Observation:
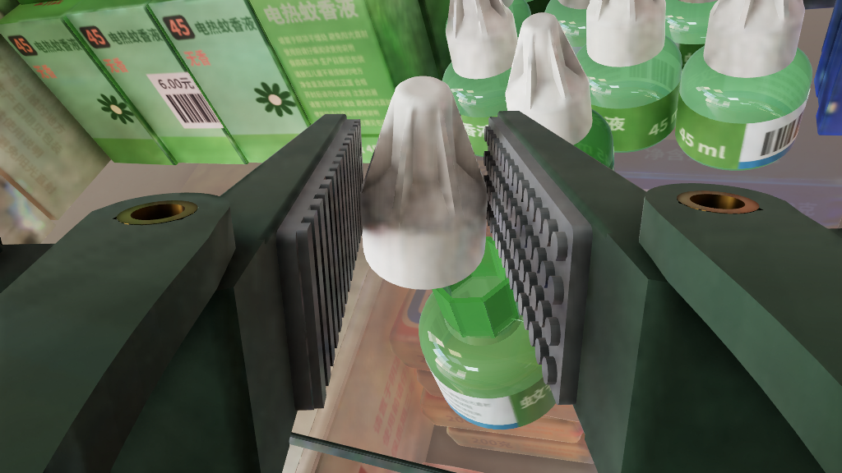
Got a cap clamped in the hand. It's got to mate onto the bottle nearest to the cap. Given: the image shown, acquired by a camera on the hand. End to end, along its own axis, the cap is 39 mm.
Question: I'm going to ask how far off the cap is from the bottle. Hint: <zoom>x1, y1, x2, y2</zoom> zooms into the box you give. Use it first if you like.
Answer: <zoom>200, 40, 550, 390</zoom>
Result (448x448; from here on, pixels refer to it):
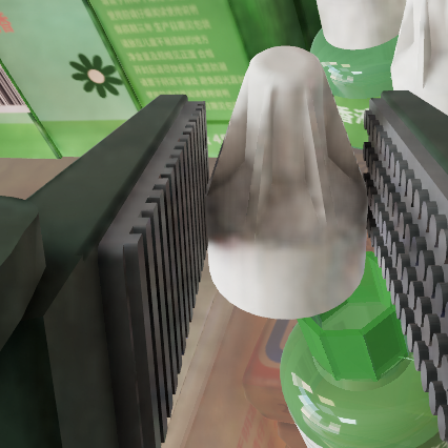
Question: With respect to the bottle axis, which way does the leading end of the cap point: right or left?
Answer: left
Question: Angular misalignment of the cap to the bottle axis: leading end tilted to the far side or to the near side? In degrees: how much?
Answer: near side, 1°
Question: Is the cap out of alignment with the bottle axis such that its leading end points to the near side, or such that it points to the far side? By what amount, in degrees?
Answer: near side, 1°
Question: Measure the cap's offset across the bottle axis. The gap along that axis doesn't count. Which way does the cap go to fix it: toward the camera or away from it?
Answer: Away from the camera, 2.5 mm.
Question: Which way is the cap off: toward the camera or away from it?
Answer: Toward the camera, 2.5 mm.
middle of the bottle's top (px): (346, 292)
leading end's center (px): (287, 261)
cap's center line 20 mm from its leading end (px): (286, 170)
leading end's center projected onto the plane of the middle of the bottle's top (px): (308, 316)
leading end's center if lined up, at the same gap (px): (328, 235)
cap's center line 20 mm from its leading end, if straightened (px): (255, 180)
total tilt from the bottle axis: 15°
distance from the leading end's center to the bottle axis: 8.7 mm
